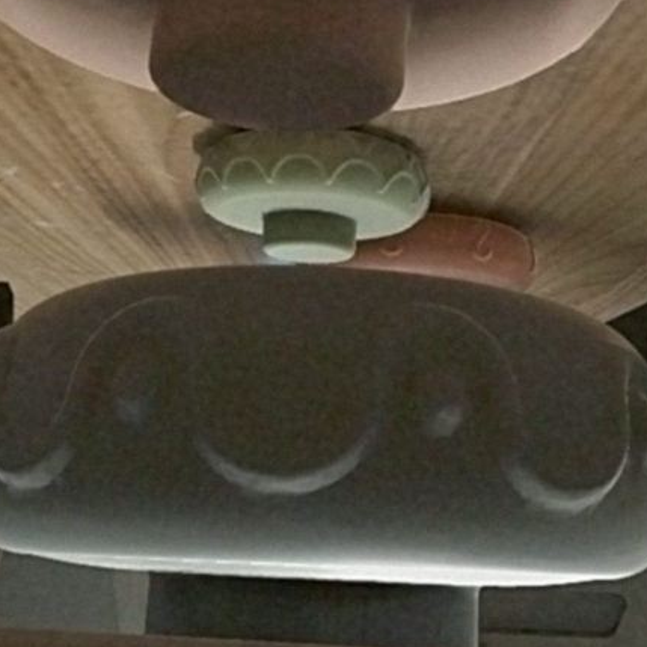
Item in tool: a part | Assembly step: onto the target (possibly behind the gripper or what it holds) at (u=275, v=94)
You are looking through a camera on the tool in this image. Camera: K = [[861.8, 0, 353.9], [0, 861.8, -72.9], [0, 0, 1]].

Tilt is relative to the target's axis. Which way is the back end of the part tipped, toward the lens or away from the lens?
Toward the lens
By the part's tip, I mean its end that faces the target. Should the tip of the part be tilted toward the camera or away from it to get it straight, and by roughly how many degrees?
Toward the camera, 4.6°
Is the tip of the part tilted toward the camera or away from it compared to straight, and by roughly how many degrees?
Away from the camera, 4.6°
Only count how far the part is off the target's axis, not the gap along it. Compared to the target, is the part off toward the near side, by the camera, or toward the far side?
Toward the far side, 6.9 mm.
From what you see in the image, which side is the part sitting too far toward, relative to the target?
The right
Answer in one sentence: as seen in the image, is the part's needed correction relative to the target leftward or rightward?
Its needed correction is leftward.
